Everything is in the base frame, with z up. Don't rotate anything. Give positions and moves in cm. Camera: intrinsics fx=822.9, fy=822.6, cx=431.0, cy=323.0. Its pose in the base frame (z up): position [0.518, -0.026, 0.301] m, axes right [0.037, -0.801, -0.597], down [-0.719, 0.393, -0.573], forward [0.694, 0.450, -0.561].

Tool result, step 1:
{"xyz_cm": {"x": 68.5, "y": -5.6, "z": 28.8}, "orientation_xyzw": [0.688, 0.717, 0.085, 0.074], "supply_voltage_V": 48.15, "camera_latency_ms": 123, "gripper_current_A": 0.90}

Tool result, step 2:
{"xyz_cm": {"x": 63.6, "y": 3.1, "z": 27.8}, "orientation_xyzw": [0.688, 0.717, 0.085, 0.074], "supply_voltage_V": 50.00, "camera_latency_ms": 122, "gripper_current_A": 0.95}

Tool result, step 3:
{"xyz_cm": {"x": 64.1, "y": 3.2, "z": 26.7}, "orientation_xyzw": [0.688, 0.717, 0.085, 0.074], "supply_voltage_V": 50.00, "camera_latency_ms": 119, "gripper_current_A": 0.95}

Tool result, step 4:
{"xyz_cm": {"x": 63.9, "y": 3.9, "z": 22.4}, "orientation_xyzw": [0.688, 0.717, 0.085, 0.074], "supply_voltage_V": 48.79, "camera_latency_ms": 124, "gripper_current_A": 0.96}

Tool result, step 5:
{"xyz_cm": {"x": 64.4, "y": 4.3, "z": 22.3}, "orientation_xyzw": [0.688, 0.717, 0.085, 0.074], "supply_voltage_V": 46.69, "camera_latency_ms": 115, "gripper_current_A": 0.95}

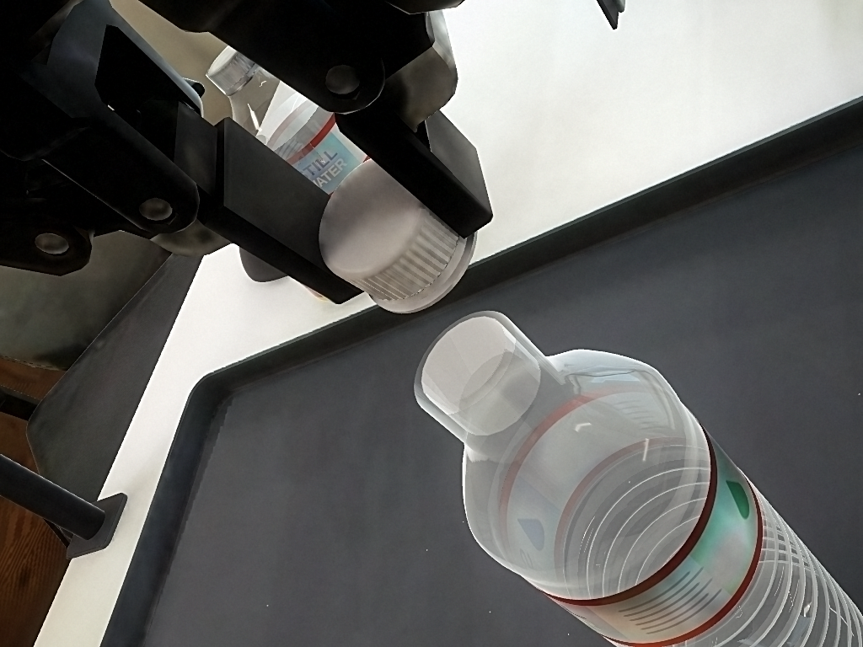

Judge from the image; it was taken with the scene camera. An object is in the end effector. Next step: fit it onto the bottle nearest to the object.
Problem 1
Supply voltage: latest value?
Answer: 46.69 V
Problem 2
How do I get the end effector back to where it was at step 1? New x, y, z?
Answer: {"x": 68.5, "y": -5.6, "z": 28.8}
